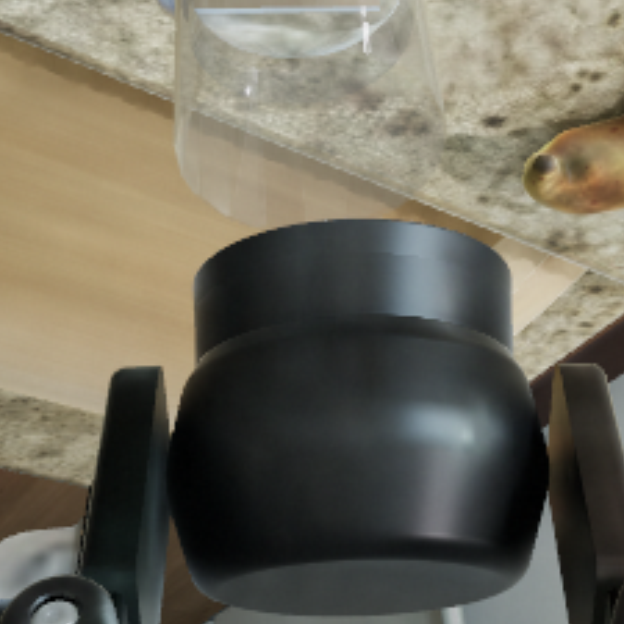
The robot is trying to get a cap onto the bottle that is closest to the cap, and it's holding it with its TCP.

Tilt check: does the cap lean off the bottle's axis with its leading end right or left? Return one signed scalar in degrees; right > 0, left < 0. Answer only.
4
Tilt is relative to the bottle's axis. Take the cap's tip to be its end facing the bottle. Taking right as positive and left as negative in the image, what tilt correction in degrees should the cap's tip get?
-4°
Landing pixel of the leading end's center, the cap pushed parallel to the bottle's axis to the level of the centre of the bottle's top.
x=339, y=168
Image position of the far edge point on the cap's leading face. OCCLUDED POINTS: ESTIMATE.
x=359, y=343
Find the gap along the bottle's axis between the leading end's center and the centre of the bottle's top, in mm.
23.4
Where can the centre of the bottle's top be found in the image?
x=312, y=152
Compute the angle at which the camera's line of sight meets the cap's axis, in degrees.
67
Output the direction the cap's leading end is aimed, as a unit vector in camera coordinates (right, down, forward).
[-0.03, -0.83, 0.55]
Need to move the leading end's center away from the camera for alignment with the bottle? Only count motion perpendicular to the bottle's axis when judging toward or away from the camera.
No
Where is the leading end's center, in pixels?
x=352, y=287
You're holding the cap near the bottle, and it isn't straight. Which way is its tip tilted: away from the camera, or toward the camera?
toward
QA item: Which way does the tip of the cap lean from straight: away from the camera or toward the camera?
The tip leans 12° toward the camera.
